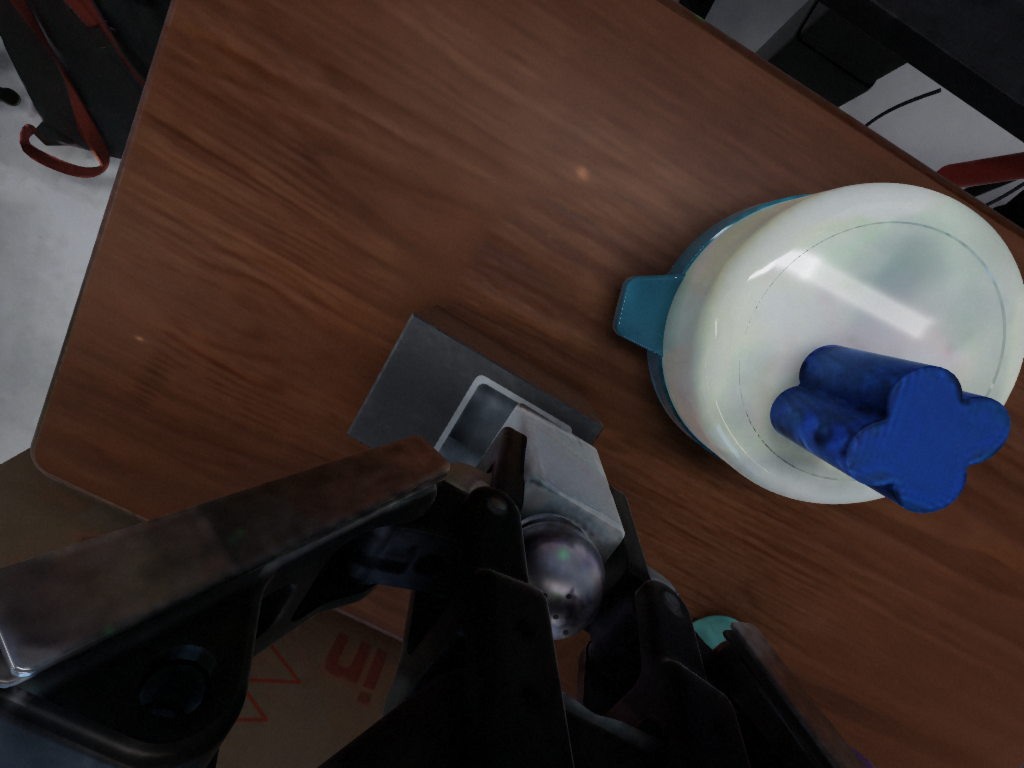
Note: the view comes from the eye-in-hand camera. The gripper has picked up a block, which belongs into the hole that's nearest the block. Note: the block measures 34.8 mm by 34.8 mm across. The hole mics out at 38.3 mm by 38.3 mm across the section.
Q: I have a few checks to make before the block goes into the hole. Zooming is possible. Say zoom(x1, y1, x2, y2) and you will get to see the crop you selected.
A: zoom(310, 300, 690, 680)
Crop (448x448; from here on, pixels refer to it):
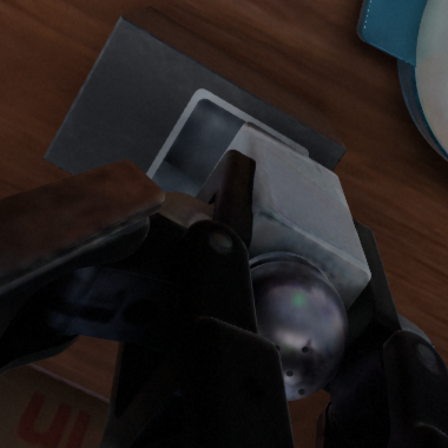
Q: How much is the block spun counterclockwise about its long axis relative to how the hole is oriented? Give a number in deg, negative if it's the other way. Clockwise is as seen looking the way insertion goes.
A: -1
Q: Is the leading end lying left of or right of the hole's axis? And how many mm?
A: 13.3 mm right
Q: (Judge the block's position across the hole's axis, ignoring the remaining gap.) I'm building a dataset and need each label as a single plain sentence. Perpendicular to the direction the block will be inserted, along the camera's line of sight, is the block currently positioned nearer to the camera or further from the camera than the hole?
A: It is positioned further from the camera.
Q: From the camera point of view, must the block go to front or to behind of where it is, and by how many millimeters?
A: To front, 2.0 mm
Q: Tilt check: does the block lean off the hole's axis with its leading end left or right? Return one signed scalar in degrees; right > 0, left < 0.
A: -1
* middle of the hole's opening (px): (222, 172)
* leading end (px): (263, 191)
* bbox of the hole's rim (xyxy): [144, 95, 302, 244]
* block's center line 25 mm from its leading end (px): (268, 227)
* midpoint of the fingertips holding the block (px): (281, 215)
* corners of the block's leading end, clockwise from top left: (246, 117), (339, 175), (278, 260), (187, 207)
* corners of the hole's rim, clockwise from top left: (201, 95), (302, 154), (241, 244), (144, 190)
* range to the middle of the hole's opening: 17.9 cm
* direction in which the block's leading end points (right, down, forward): [-0.01, -0.22, 0.98]
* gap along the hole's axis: 10.4 mm
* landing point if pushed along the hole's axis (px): (262, 179)
